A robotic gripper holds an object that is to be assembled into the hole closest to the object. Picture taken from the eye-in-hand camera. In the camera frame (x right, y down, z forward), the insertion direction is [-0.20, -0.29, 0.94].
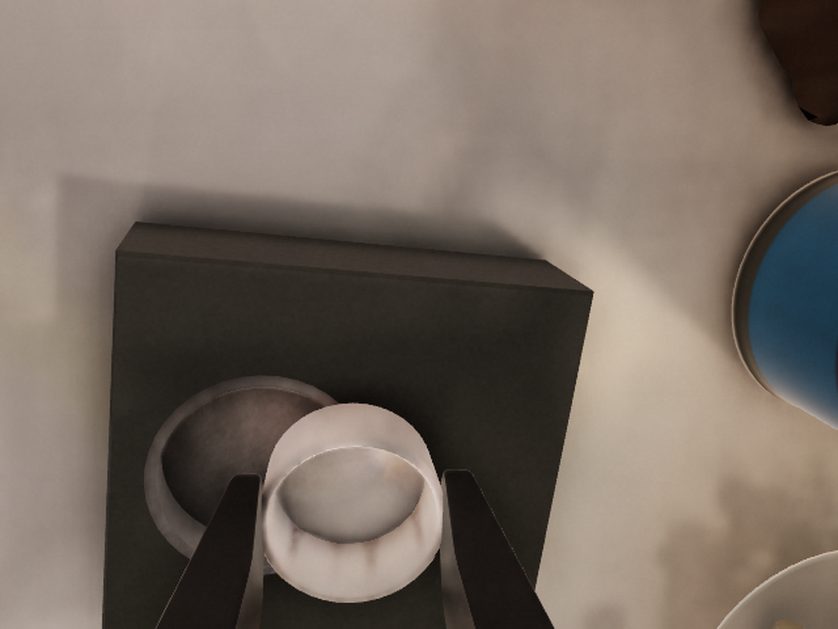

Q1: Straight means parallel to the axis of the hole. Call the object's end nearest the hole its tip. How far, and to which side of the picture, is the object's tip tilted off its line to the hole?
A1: 5.6° to the right
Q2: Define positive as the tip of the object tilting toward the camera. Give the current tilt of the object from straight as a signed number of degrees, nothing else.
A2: 1.6
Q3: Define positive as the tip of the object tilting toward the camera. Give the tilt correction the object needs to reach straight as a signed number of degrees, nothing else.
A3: -1.6
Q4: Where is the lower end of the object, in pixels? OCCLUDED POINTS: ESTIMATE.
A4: (350, 475)
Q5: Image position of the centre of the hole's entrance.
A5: (259, 479)
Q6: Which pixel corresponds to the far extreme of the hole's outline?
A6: (274, 563)
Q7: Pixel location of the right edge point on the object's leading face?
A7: (431, 464)
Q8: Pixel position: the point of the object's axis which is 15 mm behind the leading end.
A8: (353, 526)
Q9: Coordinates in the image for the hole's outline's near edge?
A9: (244, 387)
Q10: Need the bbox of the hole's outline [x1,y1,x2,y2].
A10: [156, 386, 358, 565]
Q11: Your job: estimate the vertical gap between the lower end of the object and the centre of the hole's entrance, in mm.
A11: 2.7 mm
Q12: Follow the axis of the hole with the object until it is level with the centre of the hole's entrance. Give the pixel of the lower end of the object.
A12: (348, 467)
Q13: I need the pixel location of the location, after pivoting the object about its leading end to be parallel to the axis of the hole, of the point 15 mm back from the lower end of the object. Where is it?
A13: (362, 522)
